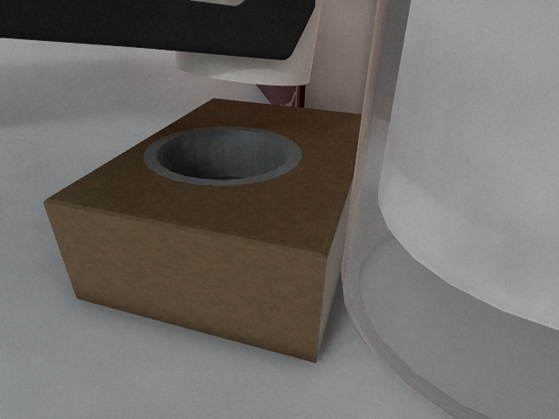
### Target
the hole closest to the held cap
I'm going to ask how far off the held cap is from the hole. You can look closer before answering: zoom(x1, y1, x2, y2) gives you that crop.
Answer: zoom(70, 0, 410, 340)
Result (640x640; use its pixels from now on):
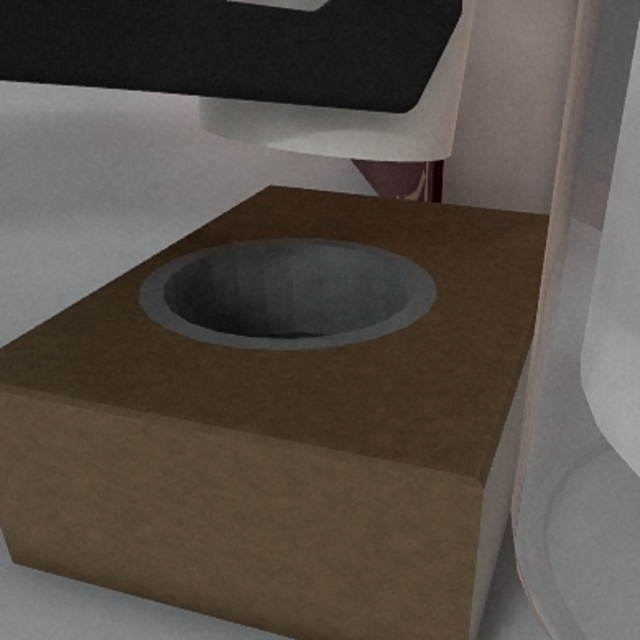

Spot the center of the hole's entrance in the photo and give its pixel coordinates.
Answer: (290, 285)

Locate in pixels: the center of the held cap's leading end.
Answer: (326, 137)

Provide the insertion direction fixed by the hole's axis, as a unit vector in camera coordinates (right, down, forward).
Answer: [-0.02, 0.85, 0.52]

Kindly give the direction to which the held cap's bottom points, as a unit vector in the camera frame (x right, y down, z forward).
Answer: [-0.12, 0.89, 0.43]

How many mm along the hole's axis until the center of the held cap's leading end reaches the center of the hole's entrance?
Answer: 20.3 mm

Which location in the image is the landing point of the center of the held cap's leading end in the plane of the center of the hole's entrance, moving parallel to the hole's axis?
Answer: (330, 264)

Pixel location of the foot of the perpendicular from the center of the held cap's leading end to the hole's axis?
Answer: (281, 150)

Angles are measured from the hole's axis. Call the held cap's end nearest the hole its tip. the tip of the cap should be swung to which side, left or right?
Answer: right

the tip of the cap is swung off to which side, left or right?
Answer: left

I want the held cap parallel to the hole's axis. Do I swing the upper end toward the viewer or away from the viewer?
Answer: toward

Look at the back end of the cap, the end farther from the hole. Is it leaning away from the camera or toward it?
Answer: Away

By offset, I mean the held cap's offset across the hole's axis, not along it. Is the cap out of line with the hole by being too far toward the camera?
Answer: No

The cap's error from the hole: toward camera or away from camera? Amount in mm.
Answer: Away from camera, 7.9 mm.
